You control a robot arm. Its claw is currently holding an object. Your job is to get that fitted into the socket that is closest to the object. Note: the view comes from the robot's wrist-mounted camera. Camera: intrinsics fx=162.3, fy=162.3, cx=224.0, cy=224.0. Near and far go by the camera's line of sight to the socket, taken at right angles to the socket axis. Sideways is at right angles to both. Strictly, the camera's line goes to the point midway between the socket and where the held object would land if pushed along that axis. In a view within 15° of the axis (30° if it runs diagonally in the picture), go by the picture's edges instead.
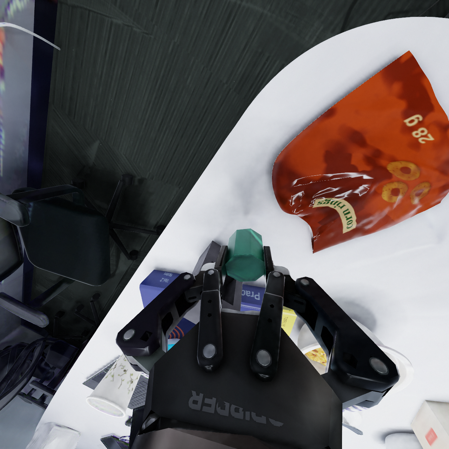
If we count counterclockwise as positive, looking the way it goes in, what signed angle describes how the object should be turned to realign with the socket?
-6°
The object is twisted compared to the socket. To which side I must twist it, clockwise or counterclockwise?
Clockwise
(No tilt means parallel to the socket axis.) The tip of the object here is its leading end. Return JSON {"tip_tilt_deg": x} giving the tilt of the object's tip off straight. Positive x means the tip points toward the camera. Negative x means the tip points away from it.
{"tip_tilt_deg": -4}
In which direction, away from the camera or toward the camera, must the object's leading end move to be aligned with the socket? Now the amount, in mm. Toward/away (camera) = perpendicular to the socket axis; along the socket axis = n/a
0.1 mm toward
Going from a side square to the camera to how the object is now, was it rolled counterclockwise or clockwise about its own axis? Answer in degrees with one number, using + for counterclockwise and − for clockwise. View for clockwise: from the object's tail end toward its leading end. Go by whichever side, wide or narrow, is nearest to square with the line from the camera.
30
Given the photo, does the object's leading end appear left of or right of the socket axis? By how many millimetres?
3.2 mm left
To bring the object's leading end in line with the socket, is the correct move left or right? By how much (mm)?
3.2 mm right
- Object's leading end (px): (235, 263)
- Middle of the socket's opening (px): (221, 281)
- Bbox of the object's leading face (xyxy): [226, 247, 242, 282]
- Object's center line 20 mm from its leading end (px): (246, 253)
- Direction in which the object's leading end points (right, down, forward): [-0.54, 0.65, 0.53]
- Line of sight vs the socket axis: 48 deg
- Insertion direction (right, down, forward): [-0.55, 0.70, 0.45]
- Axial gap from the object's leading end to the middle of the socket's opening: 32.2 mm
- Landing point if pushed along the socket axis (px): (219, 279)
